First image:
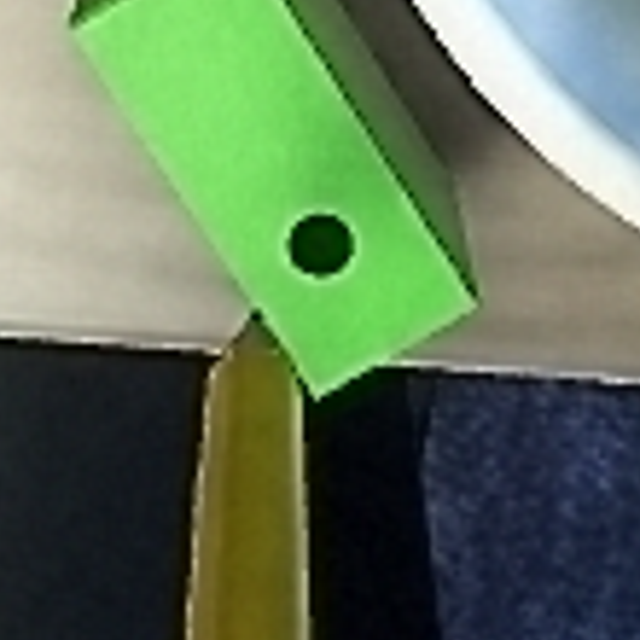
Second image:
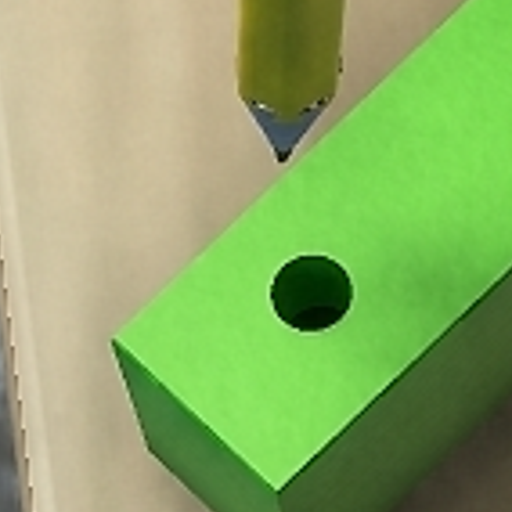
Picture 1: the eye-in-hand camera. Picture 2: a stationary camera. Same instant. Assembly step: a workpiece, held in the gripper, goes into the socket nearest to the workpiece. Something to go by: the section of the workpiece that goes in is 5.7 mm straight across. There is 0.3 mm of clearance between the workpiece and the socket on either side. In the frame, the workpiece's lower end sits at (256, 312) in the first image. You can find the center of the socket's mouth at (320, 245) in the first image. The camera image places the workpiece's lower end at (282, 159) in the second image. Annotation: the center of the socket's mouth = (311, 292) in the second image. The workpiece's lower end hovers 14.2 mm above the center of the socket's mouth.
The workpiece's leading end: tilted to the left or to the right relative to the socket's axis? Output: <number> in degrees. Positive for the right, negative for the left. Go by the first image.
0

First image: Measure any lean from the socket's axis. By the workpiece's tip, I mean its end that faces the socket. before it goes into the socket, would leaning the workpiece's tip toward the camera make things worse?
no

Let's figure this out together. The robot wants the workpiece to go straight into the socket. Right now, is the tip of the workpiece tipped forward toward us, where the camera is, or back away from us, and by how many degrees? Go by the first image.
Back away from us, 5 degrees.
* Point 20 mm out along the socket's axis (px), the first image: (324, 342)
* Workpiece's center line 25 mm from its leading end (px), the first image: (253, 431)
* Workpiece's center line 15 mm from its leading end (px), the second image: (287, 79)
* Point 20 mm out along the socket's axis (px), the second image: (295, 202)
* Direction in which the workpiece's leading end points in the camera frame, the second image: [0.14, 0.30, 0.94]
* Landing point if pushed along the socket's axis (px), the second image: (294, 225)
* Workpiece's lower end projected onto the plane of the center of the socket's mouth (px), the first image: (259, 246)
